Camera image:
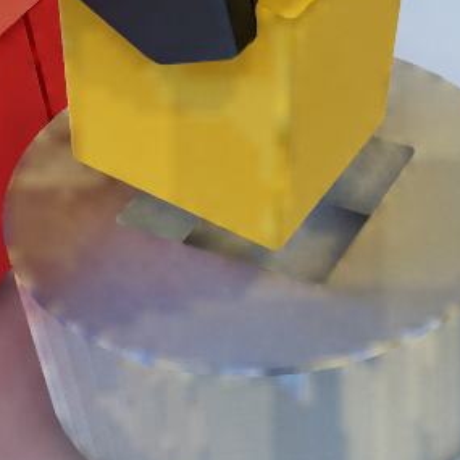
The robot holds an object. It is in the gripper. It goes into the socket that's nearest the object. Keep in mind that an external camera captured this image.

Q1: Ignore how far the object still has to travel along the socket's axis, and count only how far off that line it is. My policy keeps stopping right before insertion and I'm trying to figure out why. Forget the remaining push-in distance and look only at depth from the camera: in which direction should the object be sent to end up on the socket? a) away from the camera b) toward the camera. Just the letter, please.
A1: a

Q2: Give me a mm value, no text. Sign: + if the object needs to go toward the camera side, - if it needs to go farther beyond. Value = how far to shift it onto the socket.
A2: -0.7

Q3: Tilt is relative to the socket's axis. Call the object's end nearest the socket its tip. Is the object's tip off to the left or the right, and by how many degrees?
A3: The left, 6.6°

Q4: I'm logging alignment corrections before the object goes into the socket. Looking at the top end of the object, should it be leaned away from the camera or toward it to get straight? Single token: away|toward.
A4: away

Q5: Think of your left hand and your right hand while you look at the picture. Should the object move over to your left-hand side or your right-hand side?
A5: It should move over to the right-hand side.

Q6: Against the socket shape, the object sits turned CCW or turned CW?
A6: CW
